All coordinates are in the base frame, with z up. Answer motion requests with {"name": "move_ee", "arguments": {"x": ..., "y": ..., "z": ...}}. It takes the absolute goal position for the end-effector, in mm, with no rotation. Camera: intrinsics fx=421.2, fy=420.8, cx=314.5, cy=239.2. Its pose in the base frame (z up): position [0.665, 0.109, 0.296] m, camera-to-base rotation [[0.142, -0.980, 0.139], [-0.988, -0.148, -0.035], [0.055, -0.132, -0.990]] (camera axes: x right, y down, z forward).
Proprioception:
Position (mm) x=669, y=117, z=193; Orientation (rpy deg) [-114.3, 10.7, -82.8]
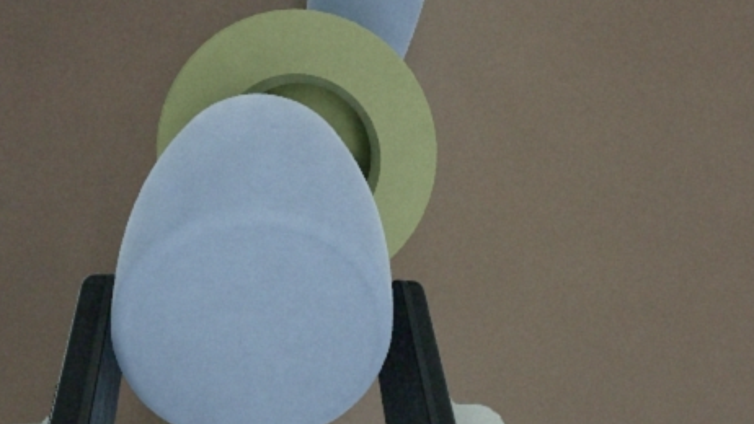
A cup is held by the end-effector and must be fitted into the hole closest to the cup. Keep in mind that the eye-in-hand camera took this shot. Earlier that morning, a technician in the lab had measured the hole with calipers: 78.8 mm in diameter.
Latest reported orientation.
[-114.3, 10.7, -82.8]

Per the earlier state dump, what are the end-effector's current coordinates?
x=669, y=117, z=193

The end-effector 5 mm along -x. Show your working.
Now at x=669, y=117, z=193
Move by x=-5, y=0, z=0
x: 669 - 5 = 664
y: 117 + 0 = 117
z: 193 + 0 = 193
=> {"name": "move_ee", "arguments": {"x": 664, "y": 117, "z": 193}}
